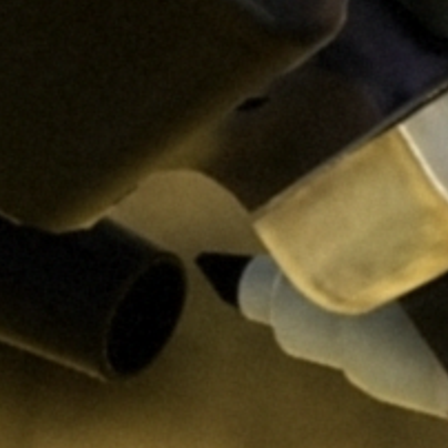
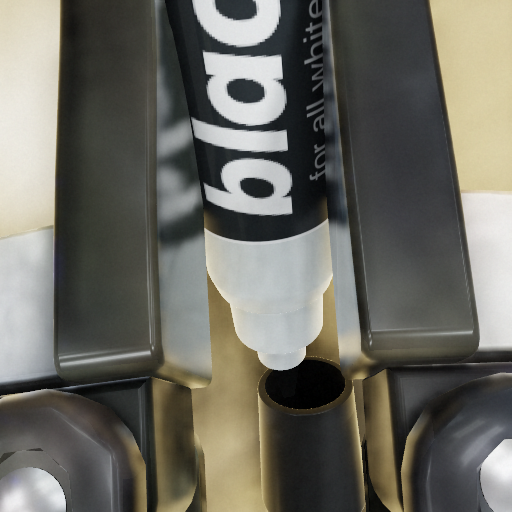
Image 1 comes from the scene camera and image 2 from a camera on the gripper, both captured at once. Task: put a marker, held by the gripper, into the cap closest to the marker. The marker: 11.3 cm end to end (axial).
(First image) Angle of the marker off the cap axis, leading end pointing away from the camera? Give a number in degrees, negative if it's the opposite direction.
8
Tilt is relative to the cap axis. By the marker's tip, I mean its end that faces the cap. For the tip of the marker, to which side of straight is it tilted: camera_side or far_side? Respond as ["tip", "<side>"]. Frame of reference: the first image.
["tip", "far_side"]
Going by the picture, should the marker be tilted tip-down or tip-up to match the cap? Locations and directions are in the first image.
tip-up
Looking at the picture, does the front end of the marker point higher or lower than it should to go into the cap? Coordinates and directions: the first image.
lower
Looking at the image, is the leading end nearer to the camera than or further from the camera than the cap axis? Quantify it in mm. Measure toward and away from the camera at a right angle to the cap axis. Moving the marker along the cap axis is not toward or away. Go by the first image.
Nearer, 2.8 mm
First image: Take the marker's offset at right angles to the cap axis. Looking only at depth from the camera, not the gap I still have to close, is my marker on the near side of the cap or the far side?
It's on the near side.
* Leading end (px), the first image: (201, 267)
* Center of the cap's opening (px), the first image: (146, 318)
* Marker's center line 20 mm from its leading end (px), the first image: (367, 305)
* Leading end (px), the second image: (286, 389)
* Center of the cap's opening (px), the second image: (304, 382)
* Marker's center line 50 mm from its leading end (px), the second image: (250, 46)
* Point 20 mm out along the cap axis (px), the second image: (296, 272)
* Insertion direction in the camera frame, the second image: [0.10, 0.91, 0.40]
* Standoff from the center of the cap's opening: 4.6 mm
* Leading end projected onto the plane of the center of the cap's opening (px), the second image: (289, 413)
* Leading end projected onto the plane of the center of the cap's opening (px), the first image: (165, 251)
